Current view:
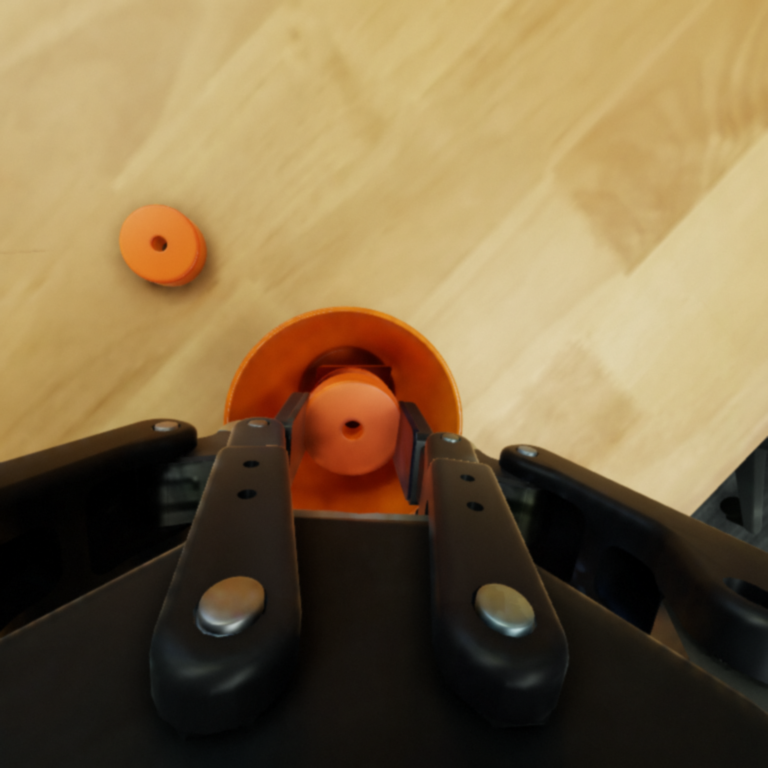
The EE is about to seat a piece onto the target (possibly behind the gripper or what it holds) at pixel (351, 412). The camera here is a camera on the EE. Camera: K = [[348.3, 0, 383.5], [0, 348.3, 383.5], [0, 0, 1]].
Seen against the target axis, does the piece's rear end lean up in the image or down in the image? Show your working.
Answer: Leading end at (352, 419)
10 mm back along its center line: (352, 430)
If it were straight, that would be at (353, 425)
The difference has a component of 5.4 px down in the image
At about 2.78 px/mm, that's 5.4 / 2.78 = 1.9 mm
Its rear end leans asin(1.9 / 10) = 11° that way, so its leading end points up in the image
Final answer: down
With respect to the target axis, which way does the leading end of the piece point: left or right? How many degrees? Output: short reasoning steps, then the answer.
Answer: Leading end at (352, 419)
10 mm back along its center line: (352, 430)
If it were straight, that would be at (353, 425)
The difference has a component of 0.5 px left
At about 2.85 px/mm, that's 0.5 / 2.85 = 0.2 mm
Its rear end leans asin(0.2 / 10) = 1° that way, so its leading end points right
Final answer: right, 1°
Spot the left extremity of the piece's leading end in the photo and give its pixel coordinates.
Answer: (303, 420)
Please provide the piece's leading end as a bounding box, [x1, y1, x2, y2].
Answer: [303, 372, 400, 462]
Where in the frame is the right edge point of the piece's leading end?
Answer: (400, 418)
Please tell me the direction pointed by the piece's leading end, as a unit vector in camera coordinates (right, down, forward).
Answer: [-0.09, -0.30, 0.95]
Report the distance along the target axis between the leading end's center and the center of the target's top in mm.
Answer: Unclear when looking along the axis: probably 9 to 24 mm. A side view would settle it.
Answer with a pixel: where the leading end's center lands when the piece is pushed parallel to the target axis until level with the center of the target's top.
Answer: (352, 412)
